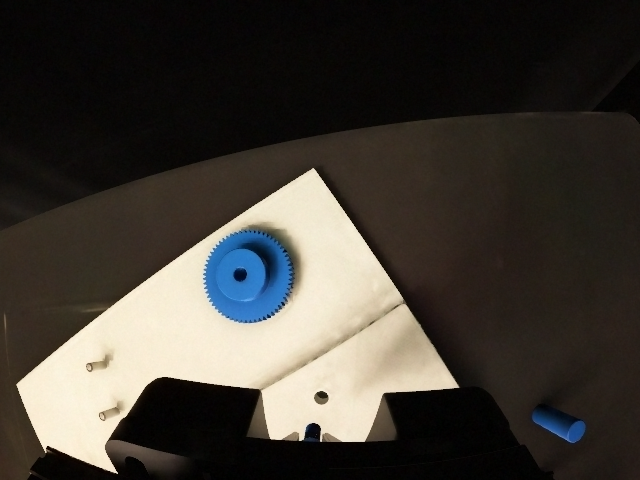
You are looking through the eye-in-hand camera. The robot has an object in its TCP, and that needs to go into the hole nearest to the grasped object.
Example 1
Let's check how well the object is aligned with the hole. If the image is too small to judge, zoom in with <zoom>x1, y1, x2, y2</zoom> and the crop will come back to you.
<zoom>280, 360, 380, 460</zoom>
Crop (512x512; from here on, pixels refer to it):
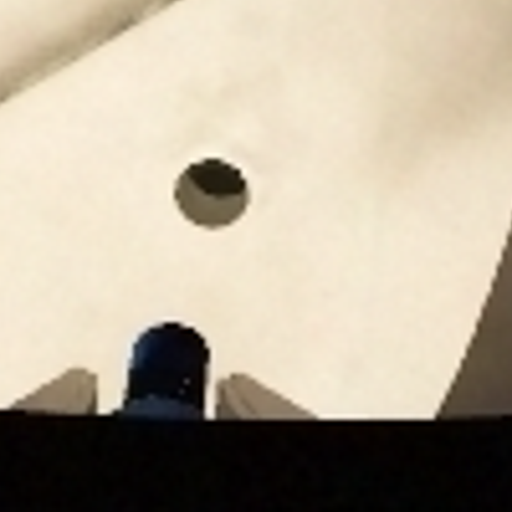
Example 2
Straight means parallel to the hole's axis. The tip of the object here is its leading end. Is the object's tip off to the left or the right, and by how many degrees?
The left, 5°
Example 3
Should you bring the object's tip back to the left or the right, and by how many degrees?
The right, 5°
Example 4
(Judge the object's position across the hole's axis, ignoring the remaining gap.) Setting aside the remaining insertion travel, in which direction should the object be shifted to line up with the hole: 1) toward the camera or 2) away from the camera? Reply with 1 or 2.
1
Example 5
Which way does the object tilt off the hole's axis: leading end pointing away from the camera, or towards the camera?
Towards
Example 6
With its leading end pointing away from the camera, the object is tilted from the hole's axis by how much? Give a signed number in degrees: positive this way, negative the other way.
-6
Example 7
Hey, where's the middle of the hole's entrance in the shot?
[212, 194]
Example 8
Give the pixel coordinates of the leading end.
[171, 352]
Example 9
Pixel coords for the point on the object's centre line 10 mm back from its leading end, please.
[165, 398]
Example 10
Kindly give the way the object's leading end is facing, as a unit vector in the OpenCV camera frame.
[0.04, 0.08, 1.00]
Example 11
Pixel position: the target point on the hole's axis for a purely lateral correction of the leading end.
[188, 266]
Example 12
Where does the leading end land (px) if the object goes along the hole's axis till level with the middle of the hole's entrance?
[196, 270]
